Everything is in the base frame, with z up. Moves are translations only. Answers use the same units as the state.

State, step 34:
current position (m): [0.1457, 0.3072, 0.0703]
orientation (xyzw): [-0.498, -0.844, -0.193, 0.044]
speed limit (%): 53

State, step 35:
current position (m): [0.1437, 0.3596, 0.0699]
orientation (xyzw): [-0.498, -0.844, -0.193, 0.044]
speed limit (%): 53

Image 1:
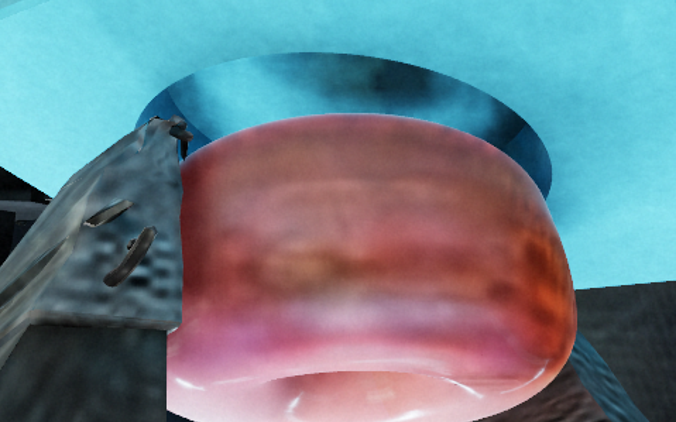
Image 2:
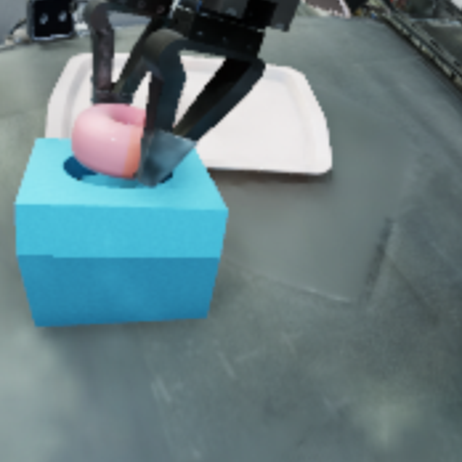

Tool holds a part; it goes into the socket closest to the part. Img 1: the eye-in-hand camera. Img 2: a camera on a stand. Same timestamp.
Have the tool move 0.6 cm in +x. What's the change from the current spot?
[0.0060, 0.0000, 0.0000]
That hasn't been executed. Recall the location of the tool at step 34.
[0.1457, 0.3072, 0.0703]
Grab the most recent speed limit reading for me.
53%
